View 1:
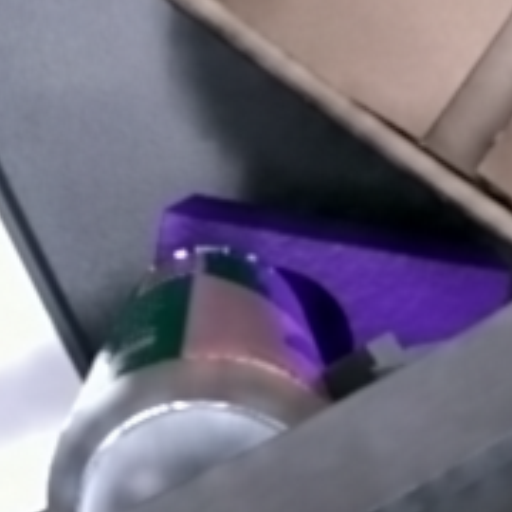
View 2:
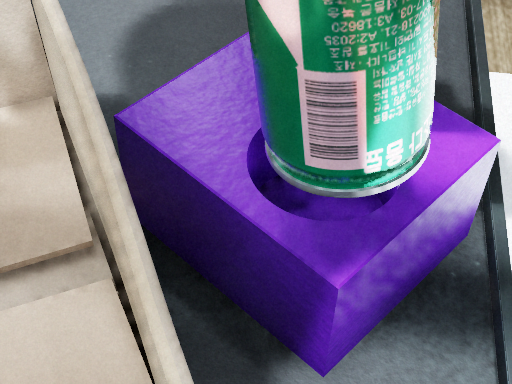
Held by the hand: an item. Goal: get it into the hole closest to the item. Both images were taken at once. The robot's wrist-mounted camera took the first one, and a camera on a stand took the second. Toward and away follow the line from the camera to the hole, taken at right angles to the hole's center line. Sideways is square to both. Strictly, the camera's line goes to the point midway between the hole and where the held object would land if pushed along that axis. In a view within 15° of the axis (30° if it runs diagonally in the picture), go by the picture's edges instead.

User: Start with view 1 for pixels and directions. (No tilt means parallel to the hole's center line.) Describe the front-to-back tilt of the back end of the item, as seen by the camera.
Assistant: Leaning toward the camera
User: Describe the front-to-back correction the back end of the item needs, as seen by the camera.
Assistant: Leaning away from the camera
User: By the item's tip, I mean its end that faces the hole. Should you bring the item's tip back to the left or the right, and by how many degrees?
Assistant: The right, 7.3°
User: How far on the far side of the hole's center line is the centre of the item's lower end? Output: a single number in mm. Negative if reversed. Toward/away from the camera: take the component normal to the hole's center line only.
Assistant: -4.6
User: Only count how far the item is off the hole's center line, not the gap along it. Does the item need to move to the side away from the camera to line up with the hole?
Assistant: Yes
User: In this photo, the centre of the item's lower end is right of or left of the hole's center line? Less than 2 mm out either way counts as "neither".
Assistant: Left
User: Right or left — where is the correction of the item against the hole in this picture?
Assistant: Right
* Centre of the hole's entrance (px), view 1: (264, 352)
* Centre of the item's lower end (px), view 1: (212, 335)
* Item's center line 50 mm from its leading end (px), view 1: (210, 383)
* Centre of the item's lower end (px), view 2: (346, 140)
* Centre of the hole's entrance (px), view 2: (324, 160)
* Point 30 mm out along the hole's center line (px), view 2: (332, 97)
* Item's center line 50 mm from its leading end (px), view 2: (341, 3)
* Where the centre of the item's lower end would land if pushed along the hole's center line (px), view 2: (338, 195)
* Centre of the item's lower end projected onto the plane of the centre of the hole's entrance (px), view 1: (225, 316)
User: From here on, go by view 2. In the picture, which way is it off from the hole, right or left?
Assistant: right
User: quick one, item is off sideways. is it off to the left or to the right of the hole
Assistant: to the right
